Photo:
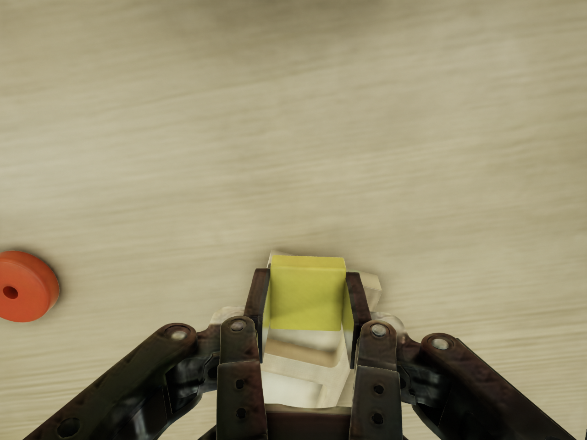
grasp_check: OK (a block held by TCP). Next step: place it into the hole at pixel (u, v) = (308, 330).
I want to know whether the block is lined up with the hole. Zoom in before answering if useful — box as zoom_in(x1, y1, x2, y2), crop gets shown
zoom_in(160, 130, 470, 440)
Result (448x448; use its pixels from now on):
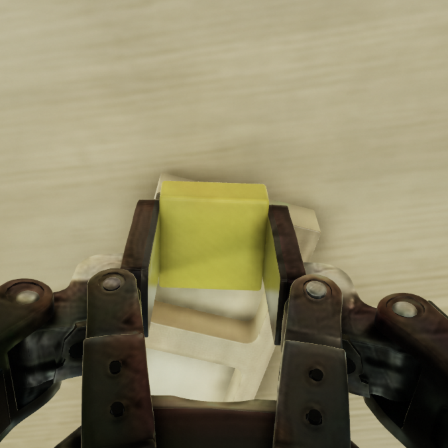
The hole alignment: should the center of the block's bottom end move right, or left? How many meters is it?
Right, 0.0008 m
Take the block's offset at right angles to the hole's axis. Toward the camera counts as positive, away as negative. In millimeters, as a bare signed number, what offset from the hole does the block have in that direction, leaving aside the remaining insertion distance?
26.7
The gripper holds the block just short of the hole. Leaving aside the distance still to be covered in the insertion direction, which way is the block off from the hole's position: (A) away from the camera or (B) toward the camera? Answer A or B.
B
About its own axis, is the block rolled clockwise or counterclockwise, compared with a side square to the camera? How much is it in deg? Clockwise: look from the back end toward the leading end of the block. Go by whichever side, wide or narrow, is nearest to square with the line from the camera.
Clockwise, 3 degrees
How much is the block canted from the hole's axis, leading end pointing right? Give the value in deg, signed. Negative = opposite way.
-1
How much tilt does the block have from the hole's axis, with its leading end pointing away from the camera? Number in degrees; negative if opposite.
0
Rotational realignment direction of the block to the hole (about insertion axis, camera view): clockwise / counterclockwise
clockwise
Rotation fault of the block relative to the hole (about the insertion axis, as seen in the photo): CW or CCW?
CCW
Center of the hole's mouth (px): (214, 289)
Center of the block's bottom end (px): (211, 226)
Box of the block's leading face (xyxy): [161, 179, 266, 270]
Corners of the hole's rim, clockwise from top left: (170, 227), (289, 256), (254, 346), (143, 321)
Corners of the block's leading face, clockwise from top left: (161, 179), (266, 182), (258, 270), (161, 267)
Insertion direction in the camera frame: [0.03, -0.38, 0.92]
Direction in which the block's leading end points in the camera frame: [0.02, -0.38, 0.92]
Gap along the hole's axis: 0.0032 m
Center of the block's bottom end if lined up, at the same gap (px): (214, 295)
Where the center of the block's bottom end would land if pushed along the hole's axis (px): (211, 221)
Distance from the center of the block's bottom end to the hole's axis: 0.0267 m
